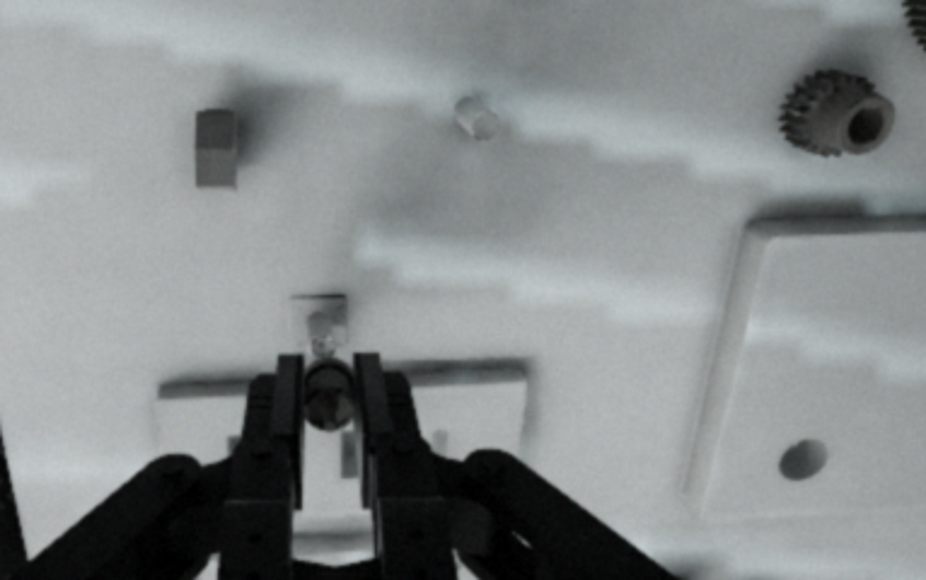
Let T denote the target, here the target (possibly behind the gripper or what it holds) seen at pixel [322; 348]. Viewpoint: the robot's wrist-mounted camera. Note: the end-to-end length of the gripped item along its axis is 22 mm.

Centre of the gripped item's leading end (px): (328, 379)
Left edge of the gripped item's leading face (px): (301, 383)
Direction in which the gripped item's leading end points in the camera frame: [-0.01, -0.42, 0.91]
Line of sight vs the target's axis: 29 deg
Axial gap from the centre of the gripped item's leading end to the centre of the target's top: 12.6 mm
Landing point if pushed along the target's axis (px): (324, 357)
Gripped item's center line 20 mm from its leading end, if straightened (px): (335, 421)
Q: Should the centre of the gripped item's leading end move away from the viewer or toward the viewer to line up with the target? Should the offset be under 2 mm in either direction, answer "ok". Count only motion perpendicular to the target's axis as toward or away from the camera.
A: Toward
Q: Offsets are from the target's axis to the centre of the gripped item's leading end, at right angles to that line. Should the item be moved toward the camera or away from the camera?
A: toward the camera
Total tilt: 4 deg
